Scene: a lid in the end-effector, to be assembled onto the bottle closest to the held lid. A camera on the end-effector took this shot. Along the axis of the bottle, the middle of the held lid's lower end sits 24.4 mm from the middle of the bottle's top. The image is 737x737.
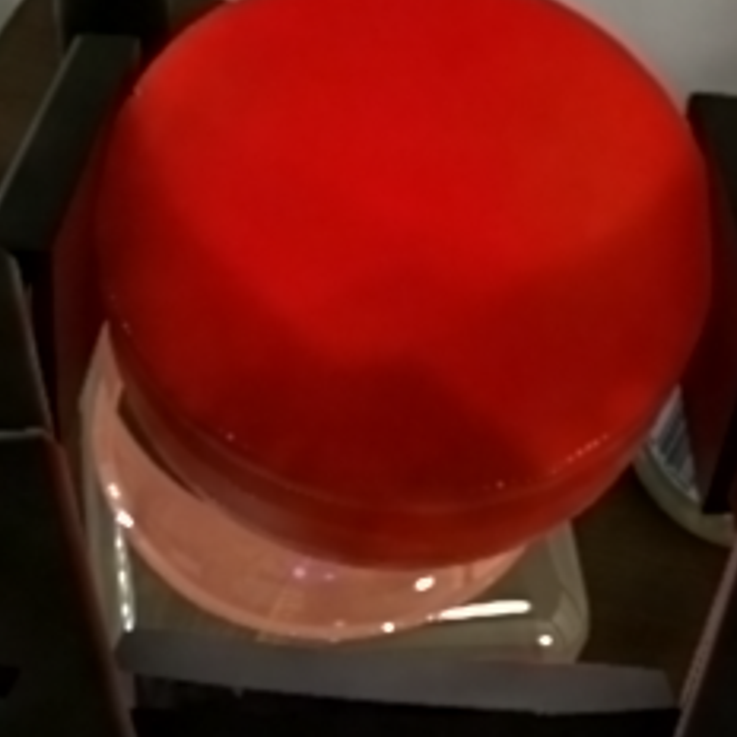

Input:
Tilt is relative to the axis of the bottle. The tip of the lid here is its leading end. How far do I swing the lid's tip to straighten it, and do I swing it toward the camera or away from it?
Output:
9°, toward the camera
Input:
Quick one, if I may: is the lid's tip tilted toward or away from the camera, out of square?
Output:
Away
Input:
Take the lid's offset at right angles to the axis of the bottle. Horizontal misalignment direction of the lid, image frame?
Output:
right
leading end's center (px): [395, 299]
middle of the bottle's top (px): [327, 418]
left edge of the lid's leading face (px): [116, 260]
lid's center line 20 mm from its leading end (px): [412, 194]
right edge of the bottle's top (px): [563, 445]
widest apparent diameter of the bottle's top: 472 px
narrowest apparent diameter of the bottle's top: 398 px
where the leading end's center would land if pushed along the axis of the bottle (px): [375, 425]
